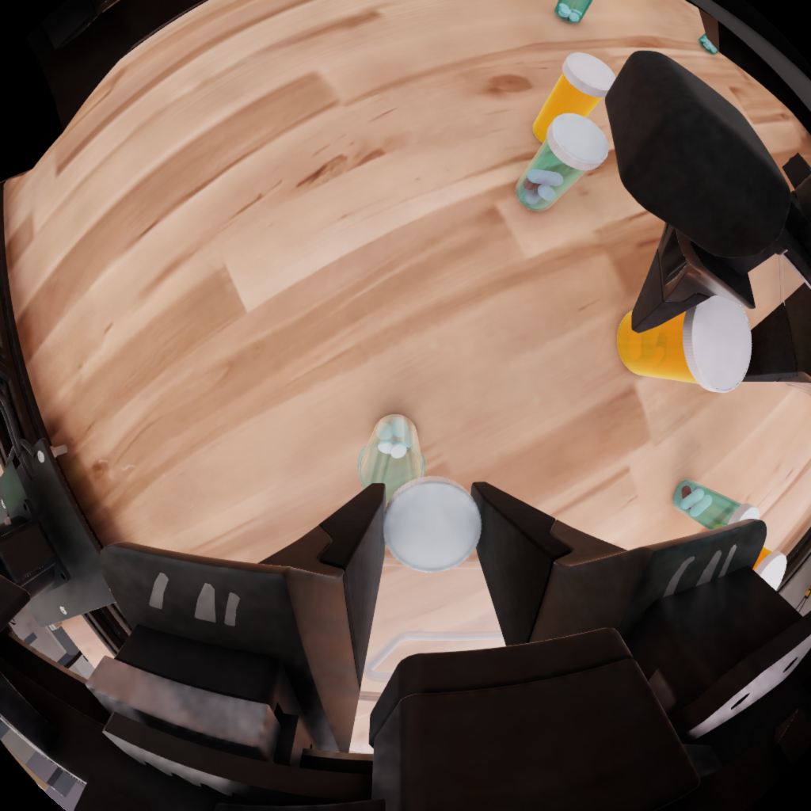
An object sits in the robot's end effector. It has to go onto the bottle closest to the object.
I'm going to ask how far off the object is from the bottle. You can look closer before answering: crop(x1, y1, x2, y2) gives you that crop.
crop(340, 430, 550, 640)
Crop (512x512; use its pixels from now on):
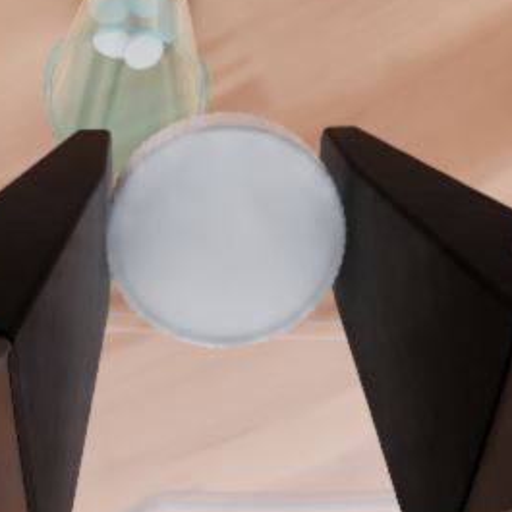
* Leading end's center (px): (223, 222)
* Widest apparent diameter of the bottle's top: 161 px
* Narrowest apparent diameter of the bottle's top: 150 px
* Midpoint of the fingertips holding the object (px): (215, 173)
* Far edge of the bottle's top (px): (128, 177)
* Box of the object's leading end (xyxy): [108, 111, 337, 324]
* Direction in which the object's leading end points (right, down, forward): [0.01, -0.02, 1.00]
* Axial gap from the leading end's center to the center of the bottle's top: 28 mm
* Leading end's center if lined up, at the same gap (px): (116, 179)
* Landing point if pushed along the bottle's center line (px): (209, 138)
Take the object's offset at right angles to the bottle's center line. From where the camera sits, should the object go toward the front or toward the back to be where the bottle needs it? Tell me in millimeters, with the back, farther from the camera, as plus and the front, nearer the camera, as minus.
-6 mm
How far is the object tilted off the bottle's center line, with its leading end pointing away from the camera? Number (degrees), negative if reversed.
+6
